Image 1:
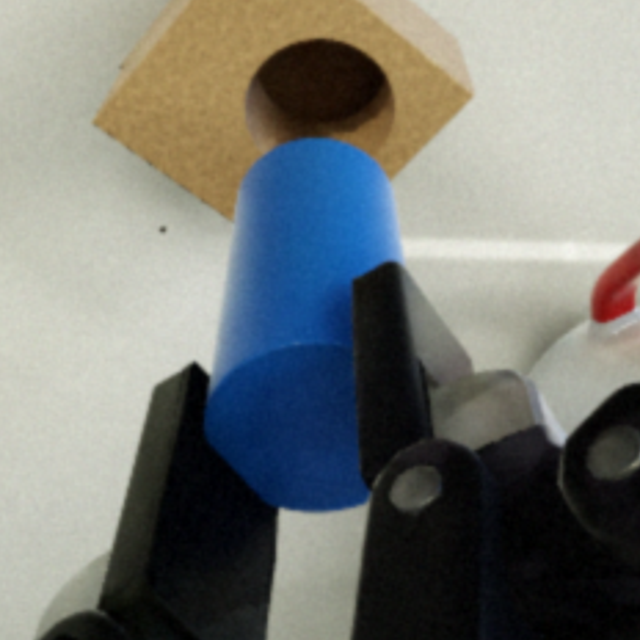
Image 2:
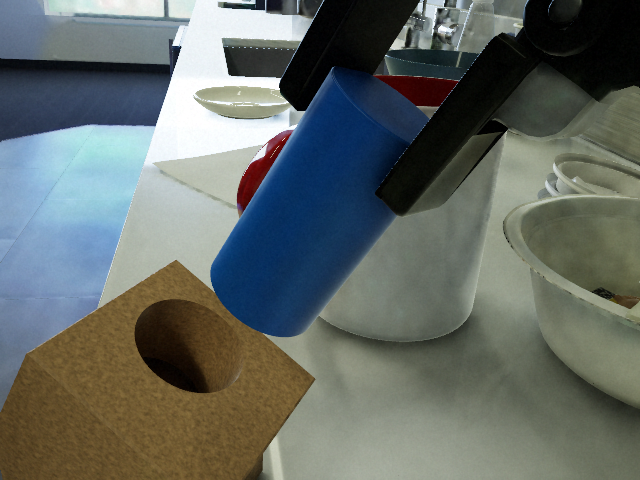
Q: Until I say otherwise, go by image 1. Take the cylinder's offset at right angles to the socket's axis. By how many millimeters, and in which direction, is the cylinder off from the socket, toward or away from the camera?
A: 8.9 mm away from the camera
